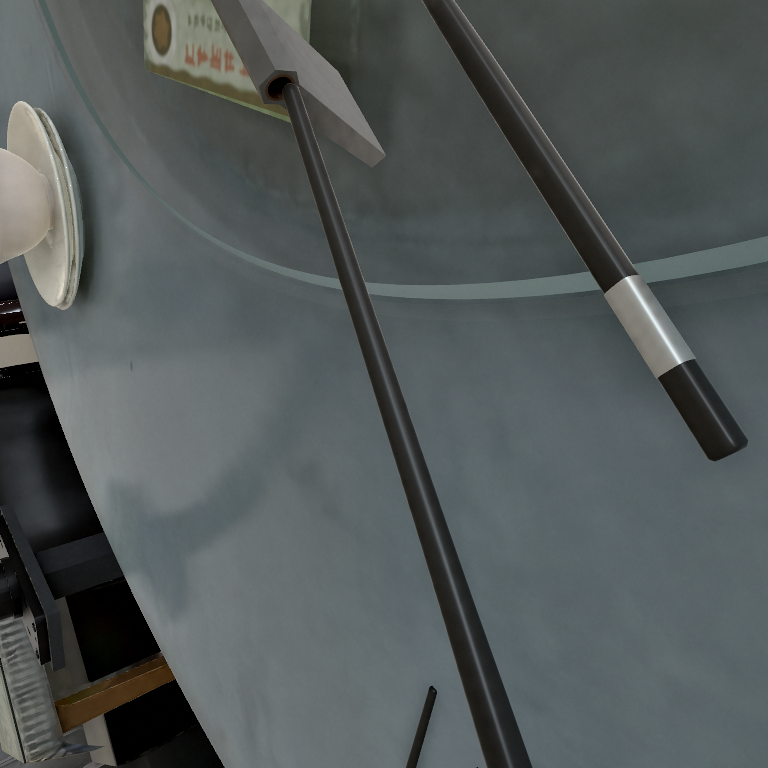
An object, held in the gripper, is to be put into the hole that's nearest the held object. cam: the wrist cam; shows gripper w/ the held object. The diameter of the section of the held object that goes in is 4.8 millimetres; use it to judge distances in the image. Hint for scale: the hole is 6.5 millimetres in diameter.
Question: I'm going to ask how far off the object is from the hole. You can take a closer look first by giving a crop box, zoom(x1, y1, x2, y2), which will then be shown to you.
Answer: zoom(190, 20, 360, 190)
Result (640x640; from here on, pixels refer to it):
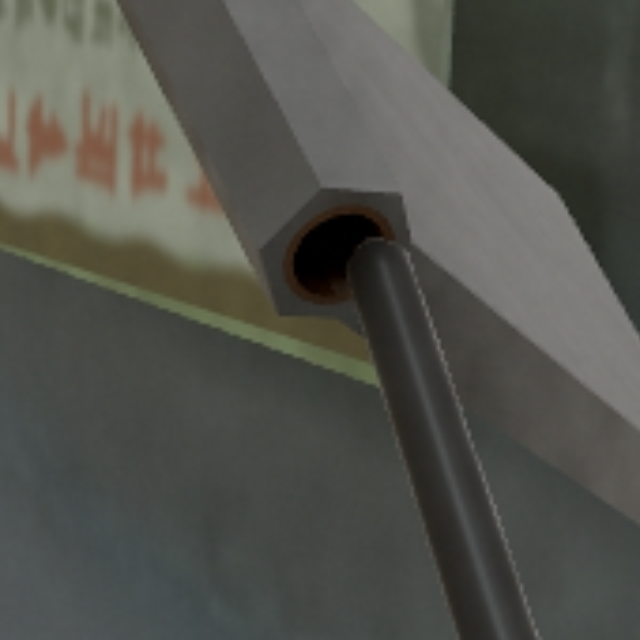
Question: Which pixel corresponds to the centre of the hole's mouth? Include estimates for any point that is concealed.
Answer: [339, 255]
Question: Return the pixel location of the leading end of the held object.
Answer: [374, 255]
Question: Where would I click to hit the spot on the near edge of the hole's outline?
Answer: [321, 222]
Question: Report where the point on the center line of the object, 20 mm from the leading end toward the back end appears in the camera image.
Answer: [451, 495]
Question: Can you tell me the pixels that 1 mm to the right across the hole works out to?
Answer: 15.1
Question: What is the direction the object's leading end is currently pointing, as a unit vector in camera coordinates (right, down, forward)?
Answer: [-0.29, -0.91, 0.30]
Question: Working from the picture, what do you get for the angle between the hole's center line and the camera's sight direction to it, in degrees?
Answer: 47 degrees
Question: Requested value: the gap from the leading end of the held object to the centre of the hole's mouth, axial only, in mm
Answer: 1.1 mm
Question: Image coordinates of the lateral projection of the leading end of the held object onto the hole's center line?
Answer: [345, 267]
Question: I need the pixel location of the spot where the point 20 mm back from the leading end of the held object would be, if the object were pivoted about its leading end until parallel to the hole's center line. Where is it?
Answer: [493, 480]
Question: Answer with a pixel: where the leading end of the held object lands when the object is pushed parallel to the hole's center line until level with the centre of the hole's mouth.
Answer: [367, 244]
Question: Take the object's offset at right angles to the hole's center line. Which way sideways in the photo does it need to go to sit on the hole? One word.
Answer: left
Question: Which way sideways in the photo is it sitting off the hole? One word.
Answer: right
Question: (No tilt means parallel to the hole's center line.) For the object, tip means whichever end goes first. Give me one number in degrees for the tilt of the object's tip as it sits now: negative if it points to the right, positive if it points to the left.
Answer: -8°
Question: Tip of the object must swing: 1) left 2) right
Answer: 1
